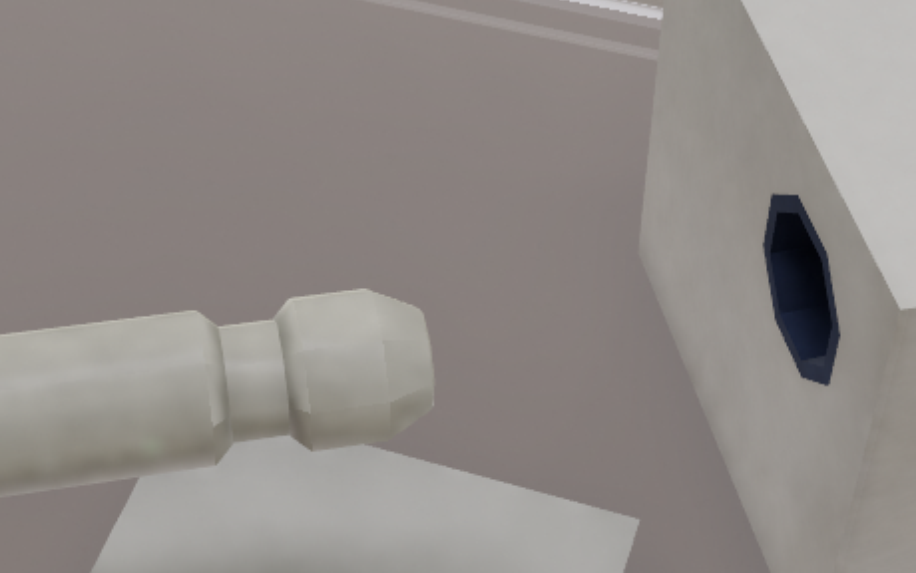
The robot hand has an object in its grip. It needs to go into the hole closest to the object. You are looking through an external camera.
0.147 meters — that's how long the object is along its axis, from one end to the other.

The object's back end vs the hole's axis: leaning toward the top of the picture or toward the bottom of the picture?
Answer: up
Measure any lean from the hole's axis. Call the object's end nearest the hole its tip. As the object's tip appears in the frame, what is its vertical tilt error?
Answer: Tip tilted down
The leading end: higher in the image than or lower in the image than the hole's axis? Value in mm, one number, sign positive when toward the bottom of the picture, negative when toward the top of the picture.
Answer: -0.5
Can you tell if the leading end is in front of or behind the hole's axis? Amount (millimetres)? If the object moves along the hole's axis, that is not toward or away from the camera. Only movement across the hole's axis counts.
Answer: in front, 5.6 mm
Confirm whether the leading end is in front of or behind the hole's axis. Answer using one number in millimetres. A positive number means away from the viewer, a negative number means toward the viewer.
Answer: -5.6
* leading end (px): [425, 356]
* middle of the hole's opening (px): [799, 288]
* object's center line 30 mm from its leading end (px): [45, 408]
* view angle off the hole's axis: 71°
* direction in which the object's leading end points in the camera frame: [0.96, -0.12, 0.25]
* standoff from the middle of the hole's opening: 34.7 mm
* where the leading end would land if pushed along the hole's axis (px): [819, 278]
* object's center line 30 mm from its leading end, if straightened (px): [48, 432]
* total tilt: 4°
